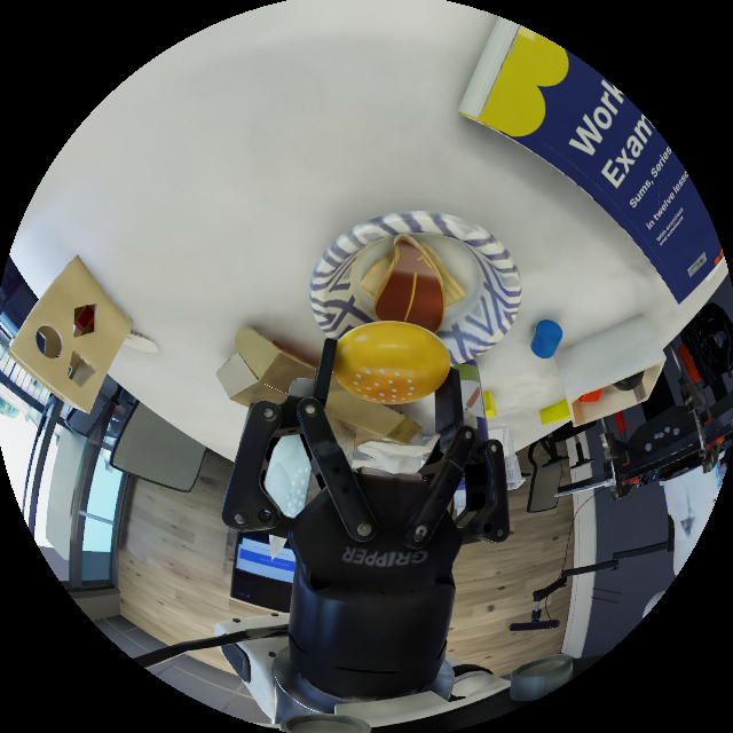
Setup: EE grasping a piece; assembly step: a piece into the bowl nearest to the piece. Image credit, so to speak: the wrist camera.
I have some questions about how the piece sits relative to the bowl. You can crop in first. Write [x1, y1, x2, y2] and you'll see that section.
[220, 110, 630, 520]
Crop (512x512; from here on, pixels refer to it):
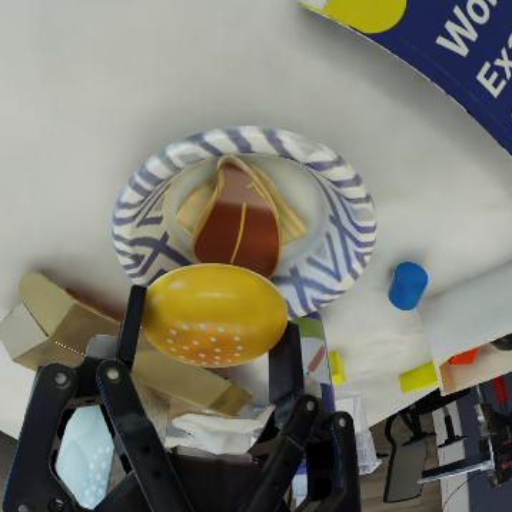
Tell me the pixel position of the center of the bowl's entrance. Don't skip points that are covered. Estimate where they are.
(245, 257)
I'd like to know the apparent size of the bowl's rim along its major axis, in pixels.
231 px
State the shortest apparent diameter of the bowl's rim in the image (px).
165 px
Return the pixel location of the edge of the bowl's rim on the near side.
(247, 151)
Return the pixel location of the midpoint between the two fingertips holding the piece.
(215, 300)
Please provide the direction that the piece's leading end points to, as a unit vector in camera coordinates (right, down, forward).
[0.08, -0.82, 0.57]
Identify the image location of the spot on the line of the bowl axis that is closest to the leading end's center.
(248, 312)
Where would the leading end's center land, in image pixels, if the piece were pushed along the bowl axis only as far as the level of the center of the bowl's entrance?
(214, 257)
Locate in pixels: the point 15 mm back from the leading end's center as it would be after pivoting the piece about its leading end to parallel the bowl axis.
(212, 338)
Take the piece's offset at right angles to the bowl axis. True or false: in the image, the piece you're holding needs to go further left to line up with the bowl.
False
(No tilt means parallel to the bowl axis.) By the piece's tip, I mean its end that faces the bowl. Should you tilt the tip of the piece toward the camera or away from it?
toward
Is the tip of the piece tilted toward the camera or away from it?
away
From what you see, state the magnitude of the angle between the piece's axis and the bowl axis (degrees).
2 degrees
